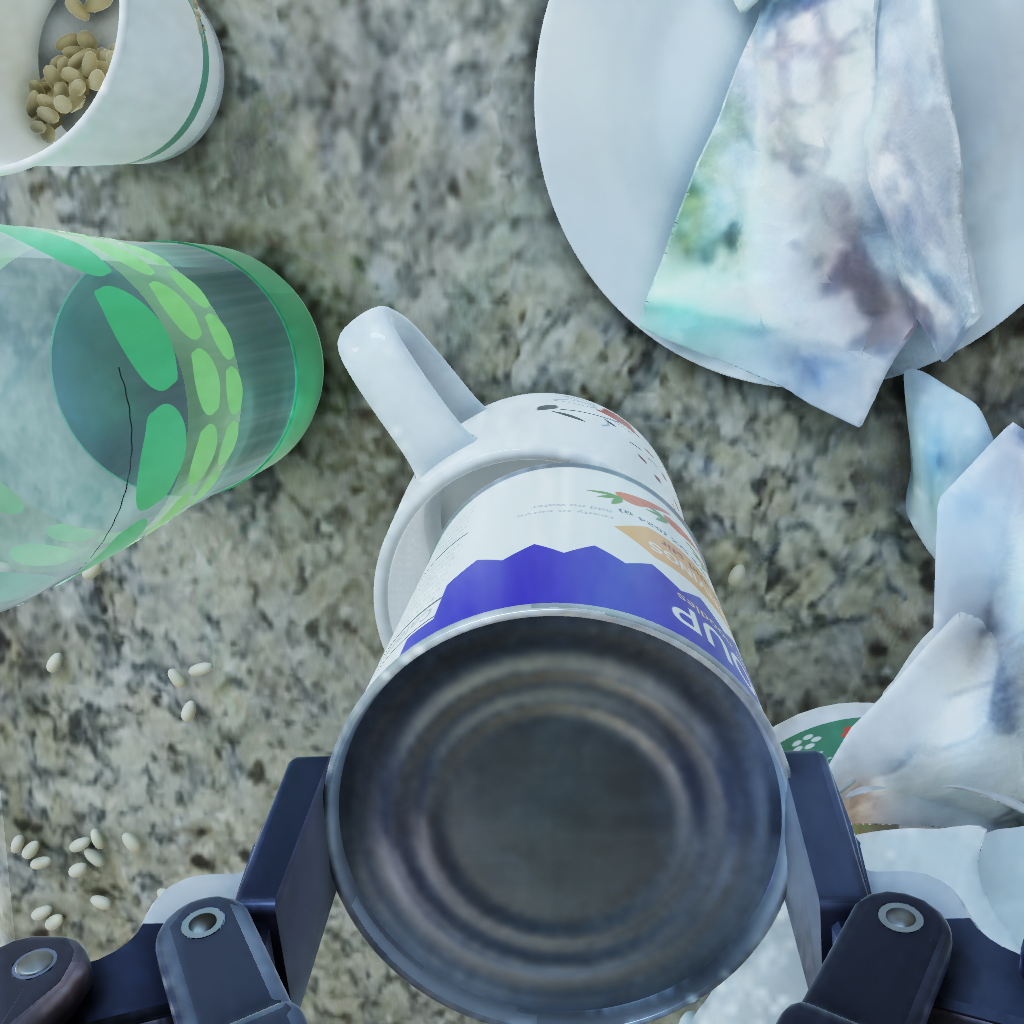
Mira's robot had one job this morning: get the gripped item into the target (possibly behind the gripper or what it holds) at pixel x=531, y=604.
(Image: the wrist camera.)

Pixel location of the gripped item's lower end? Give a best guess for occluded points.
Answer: (565, 602)

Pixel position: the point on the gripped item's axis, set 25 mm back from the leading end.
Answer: (564, 636)

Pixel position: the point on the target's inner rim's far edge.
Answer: (516, 740)

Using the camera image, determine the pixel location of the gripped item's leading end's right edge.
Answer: (708, 618)

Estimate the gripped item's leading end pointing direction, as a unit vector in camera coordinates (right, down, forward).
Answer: [0.06, -0.24, 0.97]

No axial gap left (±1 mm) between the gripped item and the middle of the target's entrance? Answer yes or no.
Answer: No

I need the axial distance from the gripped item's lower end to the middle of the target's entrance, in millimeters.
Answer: 13.7

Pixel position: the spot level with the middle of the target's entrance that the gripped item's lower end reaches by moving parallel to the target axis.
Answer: (566, 587)

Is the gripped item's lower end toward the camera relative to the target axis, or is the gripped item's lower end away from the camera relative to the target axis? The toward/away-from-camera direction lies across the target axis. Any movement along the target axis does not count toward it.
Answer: Toward

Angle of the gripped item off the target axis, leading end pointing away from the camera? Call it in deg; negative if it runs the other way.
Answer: -1

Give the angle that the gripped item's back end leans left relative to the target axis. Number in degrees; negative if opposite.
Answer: 0

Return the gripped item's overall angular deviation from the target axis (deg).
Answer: 1
